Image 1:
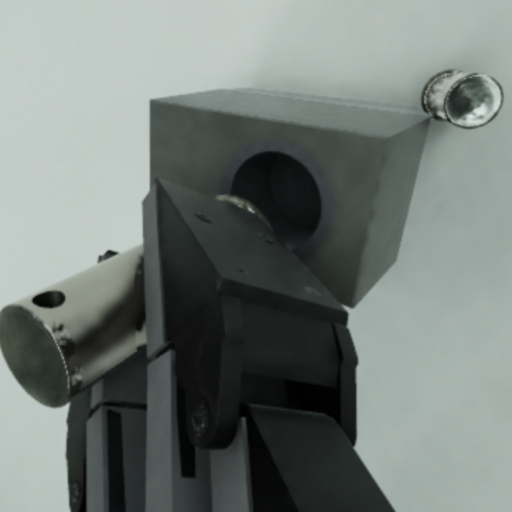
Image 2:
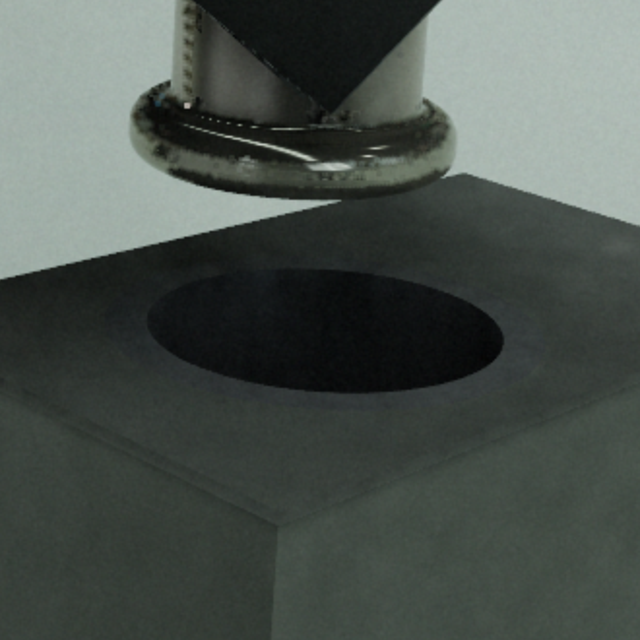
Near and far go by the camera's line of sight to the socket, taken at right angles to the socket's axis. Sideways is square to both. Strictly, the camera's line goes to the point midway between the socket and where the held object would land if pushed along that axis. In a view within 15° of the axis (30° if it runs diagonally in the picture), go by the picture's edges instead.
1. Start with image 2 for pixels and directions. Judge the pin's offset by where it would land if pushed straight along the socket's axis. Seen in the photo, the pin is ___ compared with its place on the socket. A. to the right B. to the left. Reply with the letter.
B

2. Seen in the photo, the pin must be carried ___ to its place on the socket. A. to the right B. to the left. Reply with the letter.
A

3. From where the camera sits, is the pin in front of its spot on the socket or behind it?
behind
